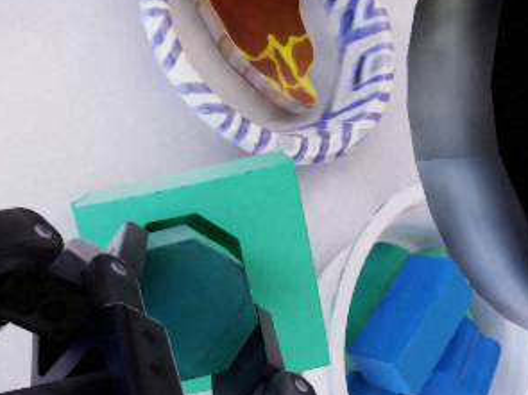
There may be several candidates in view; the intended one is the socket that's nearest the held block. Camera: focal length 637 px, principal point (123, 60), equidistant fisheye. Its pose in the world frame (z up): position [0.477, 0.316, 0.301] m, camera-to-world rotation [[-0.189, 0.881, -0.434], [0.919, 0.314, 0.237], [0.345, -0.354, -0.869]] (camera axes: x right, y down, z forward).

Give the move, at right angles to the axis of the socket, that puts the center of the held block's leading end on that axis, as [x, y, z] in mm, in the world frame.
[-2.4, 1.9, 2.1]

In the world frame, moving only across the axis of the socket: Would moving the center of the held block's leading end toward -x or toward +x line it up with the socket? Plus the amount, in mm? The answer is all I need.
2.4 mm -x

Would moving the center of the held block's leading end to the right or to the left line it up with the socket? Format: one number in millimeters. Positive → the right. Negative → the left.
+2.6

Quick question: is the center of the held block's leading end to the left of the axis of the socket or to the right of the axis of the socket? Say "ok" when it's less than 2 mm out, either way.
Left

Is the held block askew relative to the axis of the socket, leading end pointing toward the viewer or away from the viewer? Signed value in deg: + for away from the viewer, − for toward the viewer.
+8

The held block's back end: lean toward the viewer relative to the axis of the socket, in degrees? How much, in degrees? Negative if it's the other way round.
+8

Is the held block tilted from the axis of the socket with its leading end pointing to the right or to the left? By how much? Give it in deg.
6 degrees left

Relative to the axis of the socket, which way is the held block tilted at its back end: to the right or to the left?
Right

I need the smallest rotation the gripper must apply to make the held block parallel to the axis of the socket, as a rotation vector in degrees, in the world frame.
[5, 8, 1]

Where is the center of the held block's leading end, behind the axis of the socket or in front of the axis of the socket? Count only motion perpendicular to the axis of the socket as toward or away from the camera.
Behind

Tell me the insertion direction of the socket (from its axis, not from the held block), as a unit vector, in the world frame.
[-0.42, 0.38, -0.83]
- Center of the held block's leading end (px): (174, 286)
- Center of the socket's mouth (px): (184, 275)
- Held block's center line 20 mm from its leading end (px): (177, 299)
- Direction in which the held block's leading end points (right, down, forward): [0.02, 0.16, 0.99]
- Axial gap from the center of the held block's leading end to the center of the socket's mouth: 6.1 mm
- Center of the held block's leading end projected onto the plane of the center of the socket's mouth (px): (175, 281)
